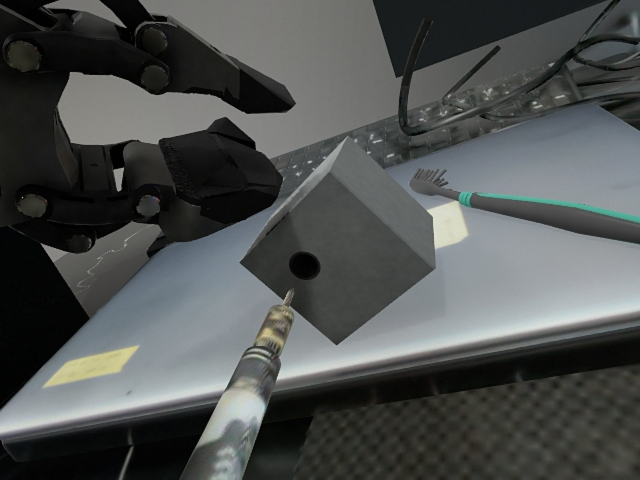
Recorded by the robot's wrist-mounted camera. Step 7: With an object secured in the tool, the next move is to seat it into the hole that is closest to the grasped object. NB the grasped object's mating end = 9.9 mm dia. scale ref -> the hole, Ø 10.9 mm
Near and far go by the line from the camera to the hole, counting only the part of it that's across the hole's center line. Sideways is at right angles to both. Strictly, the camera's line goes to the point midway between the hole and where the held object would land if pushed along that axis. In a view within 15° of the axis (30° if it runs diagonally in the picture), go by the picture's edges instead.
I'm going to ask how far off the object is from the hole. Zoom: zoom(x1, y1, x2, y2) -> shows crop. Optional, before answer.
zoom(220, 210, 350, 340)
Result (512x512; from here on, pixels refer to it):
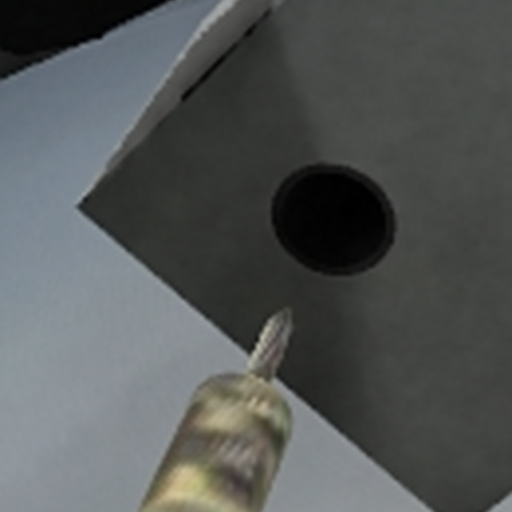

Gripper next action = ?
Shift the object 0.7 mm to the right and 9.3 mm toward the viewer. Then push it straight in.
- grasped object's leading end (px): (288, 307)
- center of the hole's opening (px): (333, 220)
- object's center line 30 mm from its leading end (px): (209, 490)
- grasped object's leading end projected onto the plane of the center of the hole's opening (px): (296, 287)
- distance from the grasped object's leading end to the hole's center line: 9.3 mm
